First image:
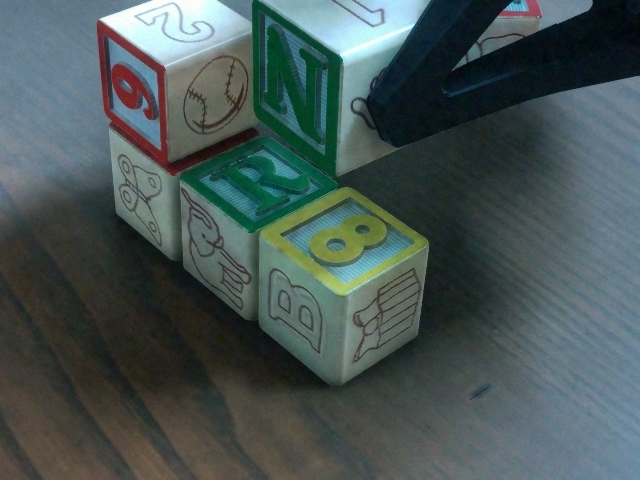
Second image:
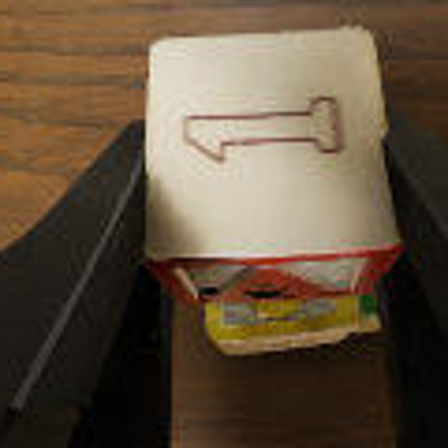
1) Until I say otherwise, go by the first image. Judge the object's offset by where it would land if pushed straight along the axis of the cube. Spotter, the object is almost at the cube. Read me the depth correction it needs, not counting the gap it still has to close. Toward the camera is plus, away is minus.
-1 mm
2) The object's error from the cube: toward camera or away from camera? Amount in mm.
Toward camera, 1 mm.
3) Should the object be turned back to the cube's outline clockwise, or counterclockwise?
counterclockwise
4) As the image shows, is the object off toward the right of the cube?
No
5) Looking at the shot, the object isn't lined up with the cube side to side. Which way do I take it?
Right
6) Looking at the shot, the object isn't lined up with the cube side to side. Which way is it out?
Left
